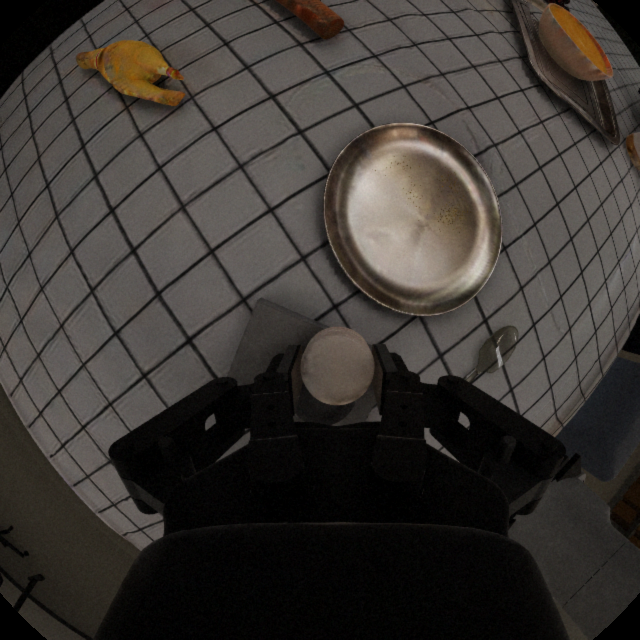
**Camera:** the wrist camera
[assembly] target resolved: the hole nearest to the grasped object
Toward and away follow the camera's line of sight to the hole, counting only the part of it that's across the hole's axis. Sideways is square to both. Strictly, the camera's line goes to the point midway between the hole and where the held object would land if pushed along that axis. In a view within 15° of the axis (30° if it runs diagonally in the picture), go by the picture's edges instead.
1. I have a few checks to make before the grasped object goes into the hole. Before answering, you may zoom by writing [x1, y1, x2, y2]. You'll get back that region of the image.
[150, 220, 420, 490]
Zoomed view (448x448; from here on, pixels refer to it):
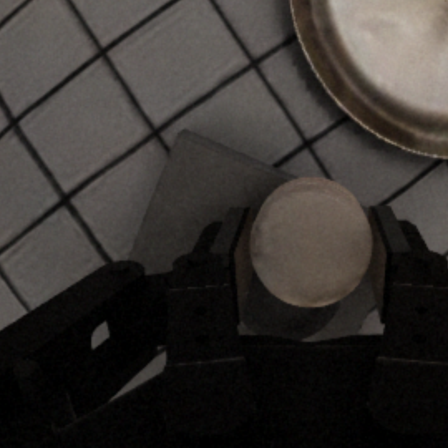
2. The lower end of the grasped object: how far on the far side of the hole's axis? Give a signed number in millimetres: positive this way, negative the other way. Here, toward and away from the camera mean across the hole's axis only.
-20
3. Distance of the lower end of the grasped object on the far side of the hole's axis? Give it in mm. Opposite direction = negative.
-20
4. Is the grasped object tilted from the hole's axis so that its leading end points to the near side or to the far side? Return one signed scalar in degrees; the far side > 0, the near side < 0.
+4
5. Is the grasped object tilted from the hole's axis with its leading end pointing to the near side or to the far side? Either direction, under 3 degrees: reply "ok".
Far side
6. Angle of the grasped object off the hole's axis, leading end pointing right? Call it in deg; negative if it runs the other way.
+8
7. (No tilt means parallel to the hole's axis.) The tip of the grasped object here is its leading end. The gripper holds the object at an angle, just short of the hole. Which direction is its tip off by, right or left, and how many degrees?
Right, 8 degrees
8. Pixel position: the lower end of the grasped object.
(310, 233)
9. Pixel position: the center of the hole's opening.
(288, 290)
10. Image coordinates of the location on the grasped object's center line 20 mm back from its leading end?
(310, 251)
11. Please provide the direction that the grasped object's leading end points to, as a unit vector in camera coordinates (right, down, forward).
[0.06, -0.12, 0.99]
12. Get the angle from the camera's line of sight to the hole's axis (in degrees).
24 degrees
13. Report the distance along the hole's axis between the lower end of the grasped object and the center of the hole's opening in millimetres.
8 mm
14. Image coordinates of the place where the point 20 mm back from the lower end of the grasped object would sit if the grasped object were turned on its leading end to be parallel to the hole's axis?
(321, 252)
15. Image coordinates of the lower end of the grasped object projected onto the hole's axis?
(291, 299)
